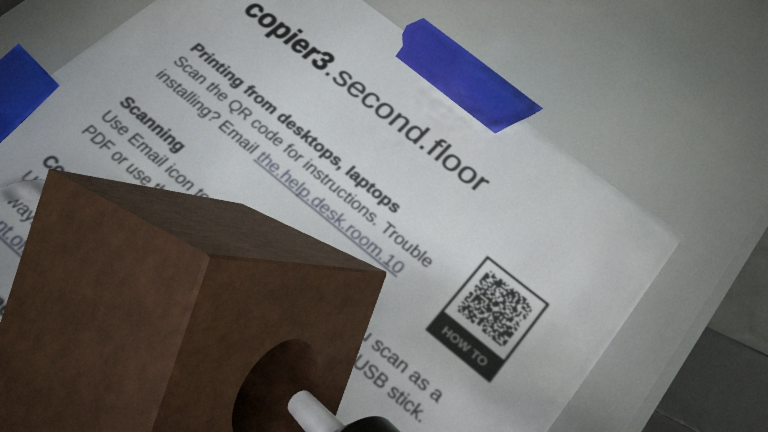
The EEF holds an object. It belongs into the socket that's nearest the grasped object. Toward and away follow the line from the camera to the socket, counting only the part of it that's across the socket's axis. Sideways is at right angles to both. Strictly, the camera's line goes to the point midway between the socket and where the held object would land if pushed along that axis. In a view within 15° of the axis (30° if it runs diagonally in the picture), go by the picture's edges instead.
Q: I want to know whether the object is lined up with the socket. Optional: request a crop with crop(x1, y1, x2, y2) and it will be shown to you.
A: crop(180, 212, 400, 432)
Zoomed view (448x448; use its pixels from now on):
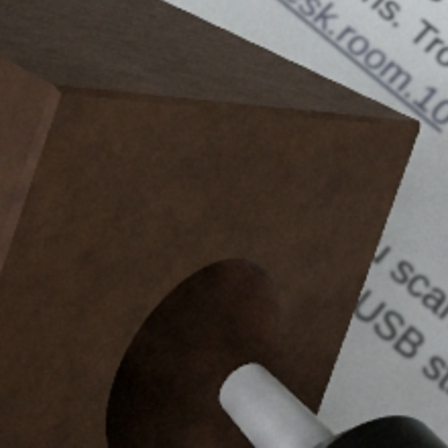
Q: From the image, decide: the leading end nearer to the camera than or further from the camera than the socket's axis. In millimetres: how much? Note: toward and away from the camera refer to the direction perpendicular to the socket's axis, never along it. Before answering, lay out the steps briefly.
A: Leading end at [241, 384], socket at [197, 368]
Gap along the axis ≈ 1.1 mm
Pushed straight in, it lands at [233, 379]
Its miss has a component of 35.8 px further from the camera
Scale that way ≈ 5.68 px/mm
Offset = 35.8 / 5.68 = 6.3 mm
Final answer: 6.3 mm further
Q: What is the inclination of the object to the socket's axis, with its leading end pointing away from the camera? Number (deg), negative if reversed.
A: +5
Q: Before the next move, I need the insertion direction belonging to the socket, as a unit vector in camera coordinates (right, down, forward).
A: [-0.77, -0.33, 0.54]
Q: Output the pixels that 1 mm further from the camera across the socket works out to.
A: 5.9
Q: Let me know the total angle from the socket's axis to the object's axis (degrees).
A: 12
